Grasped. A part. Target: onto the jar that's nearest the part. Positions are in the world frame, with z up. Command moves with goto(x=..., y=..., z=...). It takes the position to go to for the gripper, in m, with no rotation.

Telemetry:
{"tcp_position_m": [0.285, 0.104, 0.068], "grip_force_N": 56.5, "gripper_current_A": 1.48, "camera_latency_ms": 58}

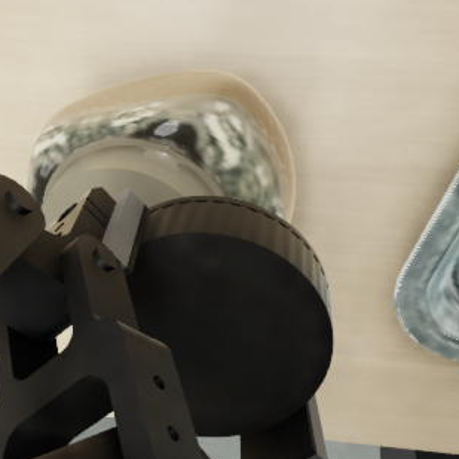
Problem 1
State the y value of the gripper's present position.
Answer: 0.104
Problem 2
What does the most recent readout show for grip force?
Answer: 56.5 N
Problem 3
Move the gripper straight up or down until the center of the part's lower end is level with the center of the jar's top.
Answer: goto(x=0.285, y=0.104, z=0.050)
